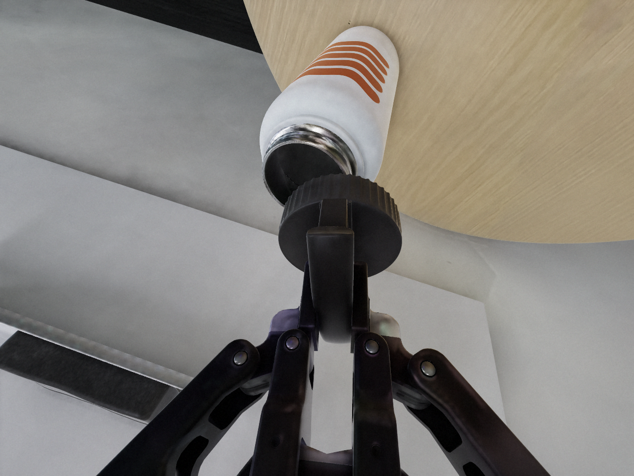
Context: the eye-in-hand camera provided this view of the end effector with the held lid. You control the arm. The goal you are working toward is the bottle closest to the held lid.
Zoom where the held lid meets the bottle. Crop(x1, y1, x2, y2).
crop(170, 50, 510, 390)
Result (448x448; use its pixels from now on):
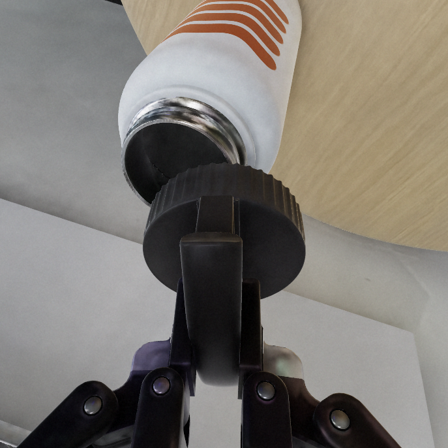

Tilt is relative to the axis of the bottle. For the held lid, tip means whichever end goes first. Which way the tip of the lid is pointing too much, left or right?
It points too much to the left.

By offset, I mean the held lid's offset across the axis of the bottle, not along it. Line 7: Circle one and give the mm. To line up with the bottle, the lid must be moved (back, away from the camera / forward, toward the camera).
Forward, toward the camera, 2.9 mm

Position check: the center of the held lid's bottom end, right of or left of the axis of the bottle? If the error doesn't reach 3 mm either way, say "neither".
Right

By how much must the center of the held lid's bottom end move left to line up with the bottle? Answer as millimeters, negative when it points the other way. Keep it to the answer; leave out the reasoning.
29.3

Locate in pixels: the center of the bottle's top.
(176,176)

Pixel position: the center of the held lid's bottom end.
(223,225)

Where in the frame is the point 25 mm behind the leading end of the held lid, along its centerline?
(221,268)

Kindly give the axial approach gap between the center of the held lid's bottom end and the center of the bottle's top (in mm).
16.5

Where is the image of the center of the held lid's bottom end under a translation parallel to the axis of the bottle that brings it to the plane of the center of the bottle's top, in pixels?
(230,203)

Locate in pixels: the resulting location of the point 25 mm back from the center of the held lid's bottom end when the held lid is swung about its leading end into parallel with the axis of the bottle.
(211,266)

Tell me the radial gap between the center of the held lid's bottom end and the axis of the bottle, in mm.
29.5
